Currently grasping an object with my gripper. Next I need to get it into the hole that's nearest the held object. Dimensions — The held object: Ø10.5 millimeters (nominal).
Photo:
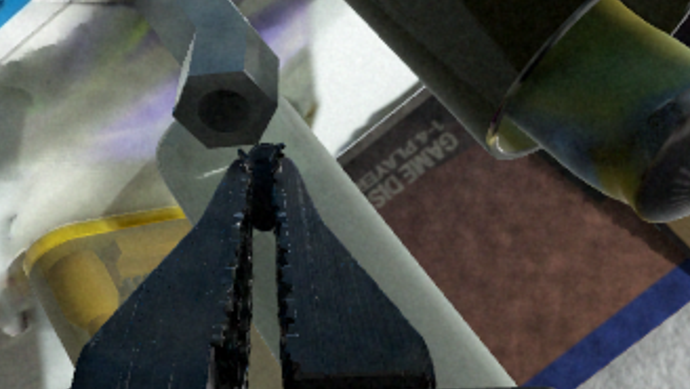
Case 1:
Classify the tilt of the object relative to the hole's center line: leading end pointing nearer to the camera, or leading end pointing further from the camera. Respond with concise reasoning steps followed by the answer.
If it were straight, the object would be seen about 41° from end-on
It's seen about 31° from end-on
Its rear end leans 41 - 31 = 10° nearer to the camera, so its leading end points further from the camera
Answer: Further
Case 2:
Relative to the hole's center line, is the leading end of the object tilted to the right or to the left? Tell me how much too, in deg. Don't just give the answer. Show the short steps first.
Leading end at x=266, y=159
20 mm back along its center line: x=264, y=201
If it were straight, that would be at x=264, y=212
The difference has a component of 1.0 px to the left
At about 4.06 px/mm, that's 1.0 / 4.06 = 0.2 mm
Its rear end leans asin(0.2 / 20) = 1° that way, so its leading end points to the right
Answer: Right, 1°
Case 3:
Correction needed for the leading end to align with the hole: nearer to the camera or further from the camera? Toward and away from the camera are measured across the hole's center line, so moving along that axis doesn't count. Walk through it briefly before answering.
Leading end at x=266, y=159, hole at x=224, y=111
Gap along the axis ≈ 10.2 mm
Pushed straight in, it lands at x=266, y=135
Its miss has a component of 20.7 px further from the camera
Scale that way ≈ 2.85 px/mm
Offset = 20.7 / 2.85 = 7.3 mm
Answer: Nearer
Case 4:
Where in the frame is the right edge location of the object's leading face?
x=285, y=161
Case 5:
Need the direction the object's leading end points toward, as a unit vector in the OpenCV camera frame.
[-0.03, -0.55, 0.84]
